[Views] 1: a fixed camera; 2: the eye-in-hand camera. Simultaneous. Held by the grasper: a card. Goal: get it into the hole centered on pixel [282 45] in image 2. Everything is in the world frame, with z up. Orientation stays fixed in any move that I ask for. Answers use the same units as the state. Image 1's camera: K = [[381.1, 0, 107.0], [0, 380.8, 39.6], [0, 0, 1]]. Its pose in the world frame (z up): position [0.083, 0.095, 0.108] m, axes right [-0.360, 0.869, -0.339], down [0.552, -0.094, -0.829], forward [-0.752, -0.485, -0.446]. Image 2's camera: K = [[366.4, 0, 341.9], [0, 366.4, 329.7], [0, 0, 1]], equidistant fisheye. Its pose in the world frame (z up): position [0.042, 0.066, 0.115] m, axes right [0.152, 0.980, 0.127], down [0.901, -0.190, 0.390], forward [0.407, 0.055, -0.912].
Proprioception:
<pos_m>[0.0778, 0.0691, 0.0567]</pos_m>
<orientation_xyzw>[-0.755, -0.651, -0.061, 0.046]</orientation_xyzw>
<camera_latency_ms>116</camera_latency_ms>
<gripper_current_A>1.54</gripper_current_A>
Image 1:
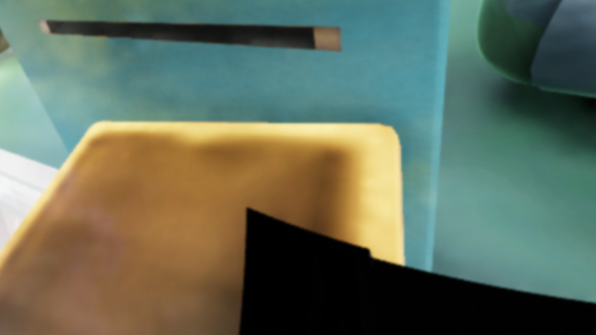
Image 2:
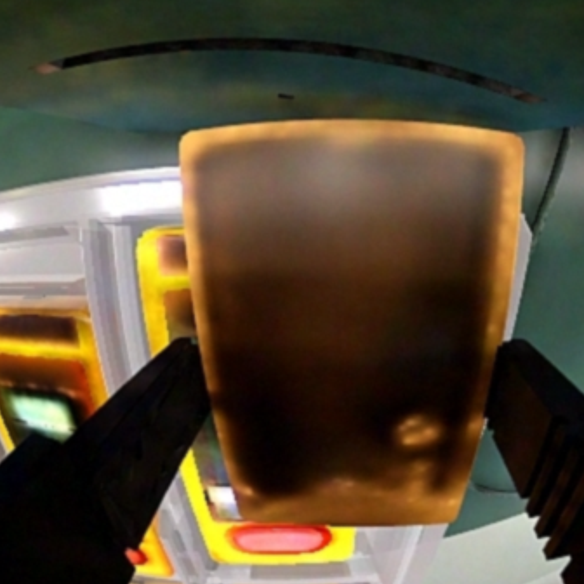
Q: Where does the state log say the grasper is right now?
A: [0.0778, 0.0691, 0.0567]
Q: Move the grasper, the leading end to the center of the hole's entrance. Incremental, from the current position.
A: [-0.0074, -0.0090, 0.0167]
